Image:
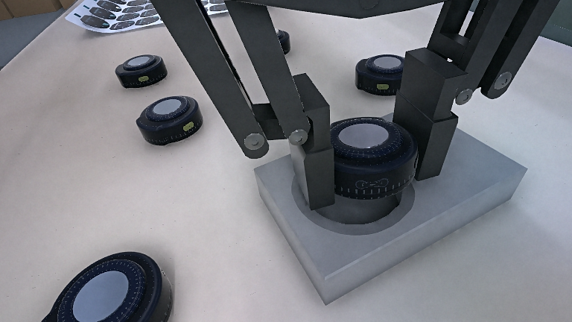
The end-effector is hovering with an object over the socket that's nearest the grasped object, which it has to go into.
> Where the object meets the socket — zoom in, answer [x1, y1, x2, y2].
[280, 72, 530, 322]
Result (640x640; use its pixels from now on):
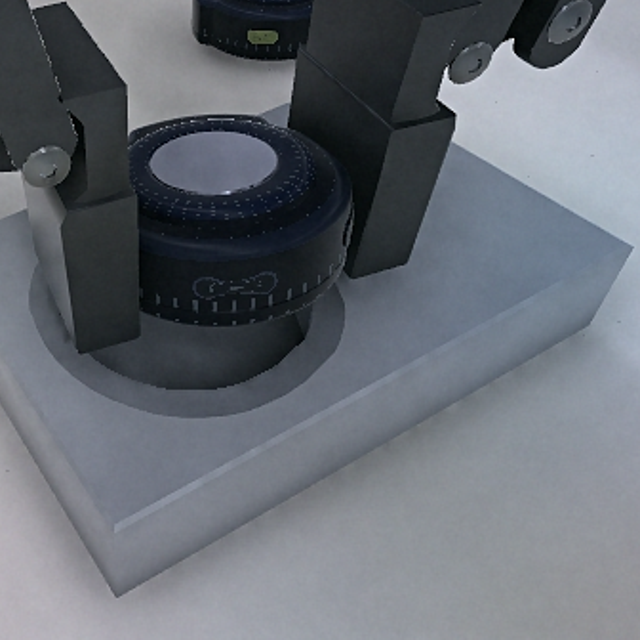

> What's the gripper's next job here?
Tilt the object's top 4 deg to the right and 7 deg toward the viewer, pivoting on its leading end. Shift the object 3.6 mm to the left and 2.3 mm toward the viewer. Then slide it straight in.

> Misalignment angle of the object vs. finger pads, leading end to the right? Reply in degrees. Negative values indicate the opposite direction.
0
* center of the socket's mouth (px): (179, 283)
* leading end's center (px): (212, 243)
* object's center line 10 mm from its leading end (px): (211, 172)
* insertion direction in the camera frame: [0.10, 0.74, 0.66]
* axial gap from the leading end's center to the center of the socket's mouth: 4.9 mm
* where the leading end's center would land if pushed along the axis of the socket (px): (210, 272)
